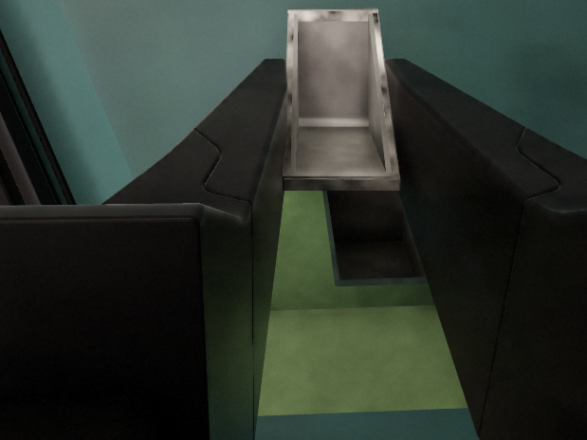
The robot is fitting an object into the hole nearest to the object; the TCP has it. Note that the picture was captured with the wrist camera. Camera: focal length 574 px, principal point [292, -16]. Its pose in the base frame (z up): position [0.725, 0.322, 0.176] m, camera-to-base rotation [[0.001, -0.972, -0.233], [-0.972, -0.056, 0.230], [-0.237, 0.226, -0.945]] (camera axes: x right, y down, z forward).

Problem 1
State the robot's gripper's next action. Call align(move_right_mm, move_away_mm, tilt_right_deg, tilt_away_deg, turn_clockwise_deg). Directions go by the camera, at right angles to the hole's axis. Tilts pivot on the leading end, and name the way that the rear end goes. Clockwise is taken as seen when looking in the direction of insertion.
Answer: align(7.9, 15.8, 1, -12, -3)
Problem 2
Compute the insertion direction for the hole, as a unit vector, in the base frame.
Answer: [-1.00, -0.02, 0.00]
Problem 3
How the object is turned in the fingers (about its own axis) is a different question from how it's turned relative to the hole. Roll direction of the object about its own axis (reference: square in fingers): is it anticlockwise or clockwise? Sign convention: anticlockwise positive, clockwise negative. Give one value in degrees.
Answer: -4
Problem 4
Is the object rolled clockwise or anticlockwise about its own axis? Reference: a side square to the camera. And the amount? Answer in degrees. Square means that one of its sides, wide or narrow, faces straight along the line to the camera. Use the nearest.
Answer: 3° anticlockwise
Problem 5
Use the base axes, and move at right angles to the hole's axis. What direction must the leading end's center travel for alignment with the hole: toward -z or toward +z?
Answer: -z
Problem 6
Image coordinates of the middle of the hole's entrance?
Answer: [376, 224]
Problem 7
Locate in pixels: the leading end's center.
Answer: [336, 161]
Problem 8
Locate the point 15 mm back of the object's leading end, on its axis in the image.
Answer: [336, 80]
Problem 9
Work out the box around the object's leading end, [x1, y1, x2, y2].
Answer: [282, 137, 400, 194]
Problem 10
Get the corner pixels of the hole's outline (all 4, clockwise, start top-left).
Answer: [325, 184], [404, 182], [440, 276], [339, 279]
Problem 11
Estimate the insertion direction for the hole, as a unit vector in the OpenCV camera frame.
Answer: [0.02, 0.97, 0.23]
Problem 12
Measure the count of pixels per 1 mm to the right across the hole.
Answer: 4.6
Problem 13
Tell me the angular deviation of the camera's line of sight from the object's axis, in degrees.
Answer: 72
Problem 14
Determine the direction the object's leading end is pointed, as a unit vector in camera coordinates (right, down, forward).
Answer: [0.01, 1.00, 0.01]
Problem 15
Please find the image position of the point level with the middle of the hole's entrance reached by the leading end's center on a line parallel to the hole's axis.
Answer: [336, 274]
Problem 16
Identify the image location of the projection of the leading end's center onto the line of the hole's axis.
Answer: [377, 123]
